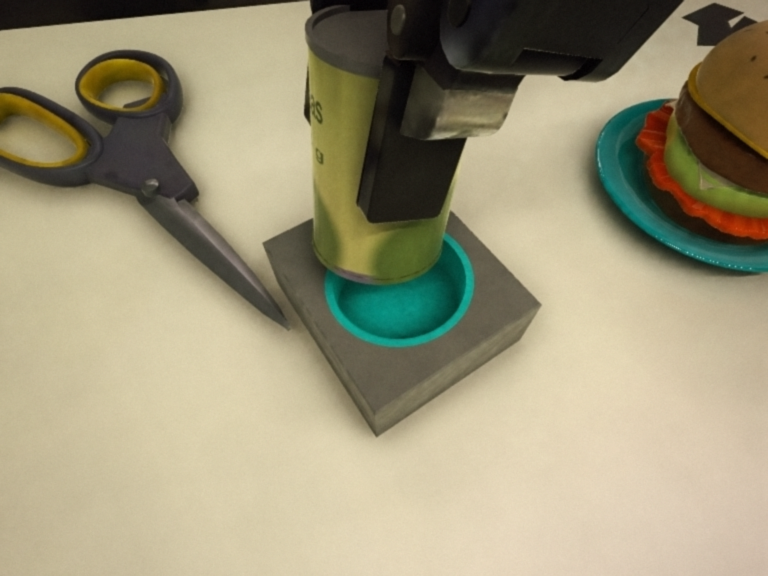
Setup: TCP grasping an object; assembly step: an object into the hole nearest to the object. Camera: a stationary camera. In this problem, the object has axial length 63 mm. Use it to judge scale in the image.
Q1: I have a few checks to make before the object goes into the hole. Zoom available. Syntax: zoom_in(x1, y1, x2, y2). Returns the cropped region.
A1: zoom_in(240, 80, 520, 360)
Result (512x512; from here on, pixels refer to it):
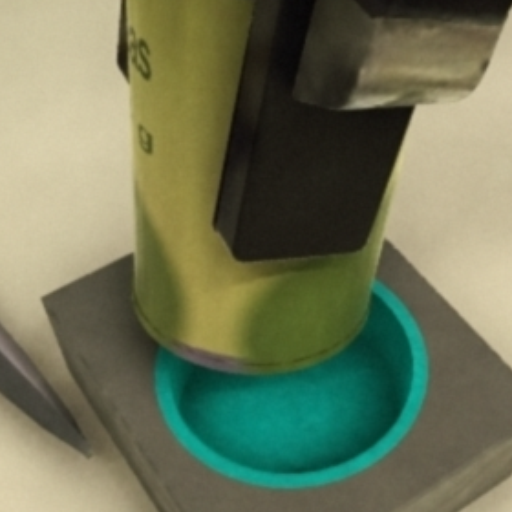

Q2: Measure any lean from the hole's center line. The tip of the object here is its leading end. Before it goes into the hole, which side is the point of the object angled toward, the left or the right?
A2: It's angled toward the left.

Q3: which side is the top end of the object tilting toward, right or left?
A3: right

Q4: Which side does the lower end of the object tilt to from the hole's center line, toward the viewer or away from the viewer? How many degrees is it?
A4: 13 degrees toward

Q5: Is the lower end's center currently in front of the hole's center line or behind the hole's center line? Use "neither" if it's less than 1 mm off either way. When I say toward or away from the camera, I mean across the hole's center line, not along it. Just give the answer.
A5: Behind

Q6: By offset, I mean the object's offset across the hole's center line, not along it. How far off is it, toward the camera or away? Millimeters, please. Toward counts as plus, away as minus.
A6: -12 mm
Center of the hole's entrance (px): (291, 362)
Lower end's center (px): (252, 289)
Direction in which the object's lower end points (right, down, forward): [-0.08, 0.68, 0.73]
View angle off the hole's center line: 32 degrees
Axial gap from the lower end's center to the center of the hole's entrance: 5 mm
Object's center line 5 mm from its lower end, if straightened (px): (252, 272)
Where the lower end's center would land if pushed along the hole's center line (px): (252, 307)
